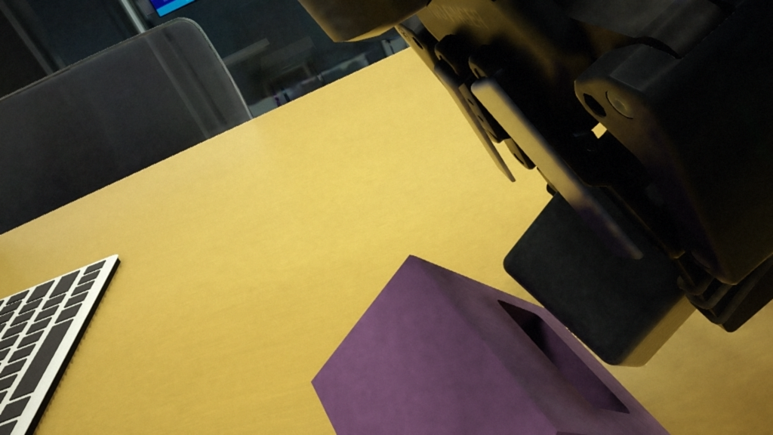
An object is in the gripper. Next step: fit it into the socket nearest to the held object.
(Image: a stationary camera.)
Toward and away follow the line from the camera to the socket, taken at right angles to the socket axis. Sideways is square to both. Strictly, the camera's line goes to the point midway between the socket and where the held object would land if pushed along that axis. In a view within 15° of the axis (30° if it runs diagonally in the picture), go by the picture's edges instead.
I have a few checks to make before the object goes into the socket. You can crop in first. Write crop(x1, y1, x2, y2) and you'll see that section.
crop(390, 145, 680, 435)
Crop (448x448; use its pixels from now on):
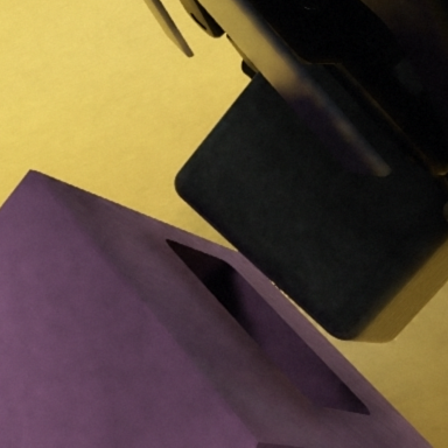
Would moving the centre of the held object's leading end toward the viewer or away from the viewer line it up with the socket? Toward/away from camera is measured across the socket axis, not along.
Away
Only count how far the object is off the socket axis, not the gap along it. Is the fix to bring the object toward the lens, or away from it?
Away from the lens, 12.9 mm.
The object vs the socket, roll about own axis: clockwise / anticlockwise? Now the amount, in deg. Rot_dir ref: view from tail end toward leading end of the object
Anticlockwise, 8 degrees
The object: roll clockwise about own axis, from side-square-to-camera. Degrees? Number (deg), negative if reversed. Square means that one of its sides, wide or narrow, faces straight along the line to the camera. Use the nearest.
19
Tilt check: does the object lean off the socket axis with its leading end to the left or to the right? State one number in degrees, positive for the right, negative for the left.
1
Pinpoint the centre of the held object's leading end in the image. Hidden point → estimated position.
[270, 266]
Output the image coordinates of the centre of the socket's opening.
[264, 323]
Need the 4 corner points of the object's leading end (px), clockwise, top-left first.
[165, 187], [221, 205], [379, 349], [334, 346]
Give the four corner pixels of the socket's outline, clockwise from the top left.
[159, 235], [228, 261], [376, 417], [311, 404]
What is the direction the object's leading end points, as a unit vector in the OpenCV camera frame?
[-0.57, 0.79, 0.23]
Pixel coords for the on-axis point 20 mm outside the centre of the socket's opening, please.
[322, 258]
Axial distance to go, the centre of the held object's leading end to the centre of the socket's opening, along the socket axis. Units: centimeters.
1.33 cm
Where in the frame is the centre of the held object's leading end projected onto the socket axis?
[302, 280]
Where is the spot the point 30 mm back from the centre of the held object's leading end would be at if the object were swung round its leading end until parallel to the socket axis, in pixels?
[365, 160]
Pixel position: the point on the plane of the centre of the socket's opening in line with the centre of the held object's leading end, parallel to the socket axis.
[231, 311]
